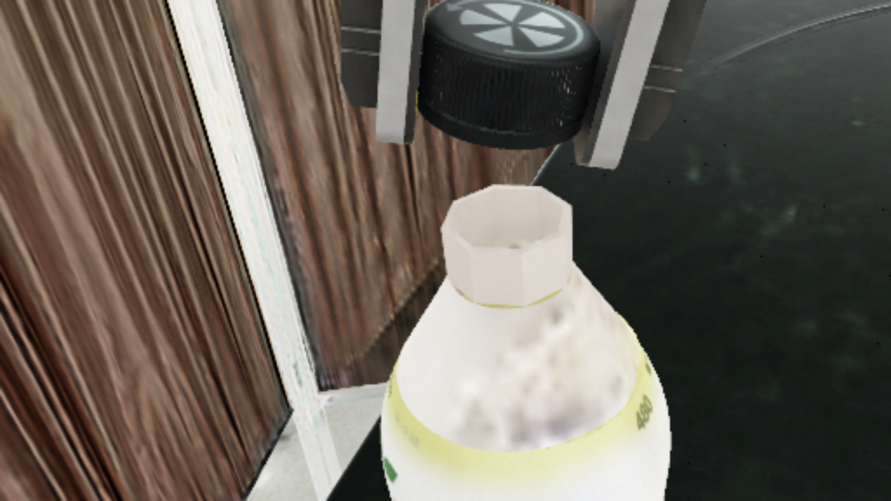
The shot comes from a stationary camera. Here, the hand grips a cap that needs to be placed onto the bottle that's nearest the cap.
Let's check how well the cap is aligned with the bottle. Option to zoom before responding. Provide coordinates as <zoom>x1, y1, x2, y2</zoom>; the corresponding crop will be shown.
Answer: <zoom>350, 0, 730, 380</zoom>
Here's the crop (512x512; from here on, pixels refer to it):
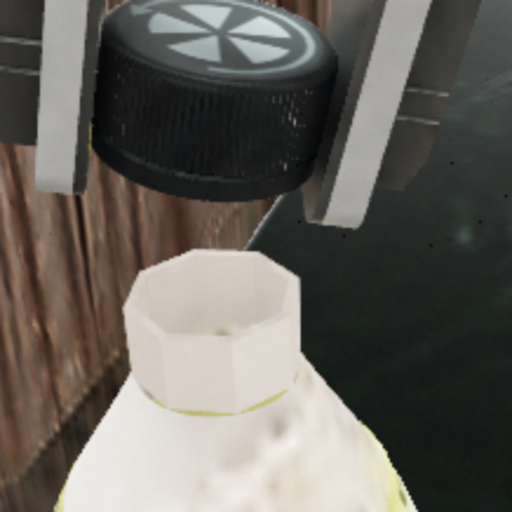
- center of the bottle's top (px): (212, 292)
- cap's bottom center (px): (202, 144)
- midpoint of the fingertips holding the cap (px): (203, 136)
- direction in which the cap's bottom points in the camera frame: [-0.10, 0.79, 0.60]
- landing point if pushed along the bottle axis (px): (213, 273)
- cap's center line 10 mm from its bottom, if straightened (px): (196, 75)

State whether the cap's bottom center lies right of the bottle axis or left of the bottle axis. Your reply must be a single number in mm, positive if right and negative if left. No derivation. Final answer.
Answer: 0.4

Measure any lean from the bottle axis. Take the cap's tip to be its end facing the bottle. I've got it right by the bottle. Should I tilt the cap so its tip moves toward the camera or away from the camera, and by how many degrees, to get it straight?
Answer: Tip toward the camera, 3.0°

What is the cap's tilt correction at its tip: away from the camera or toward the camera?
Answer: The tip needs 3.0° toward the camera.

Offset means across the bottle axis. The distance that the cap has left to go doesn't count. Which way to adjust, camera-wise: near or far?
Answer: Near.

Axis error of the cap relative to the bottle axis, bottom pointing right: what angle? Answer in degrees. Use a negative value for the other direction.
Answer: -12.6
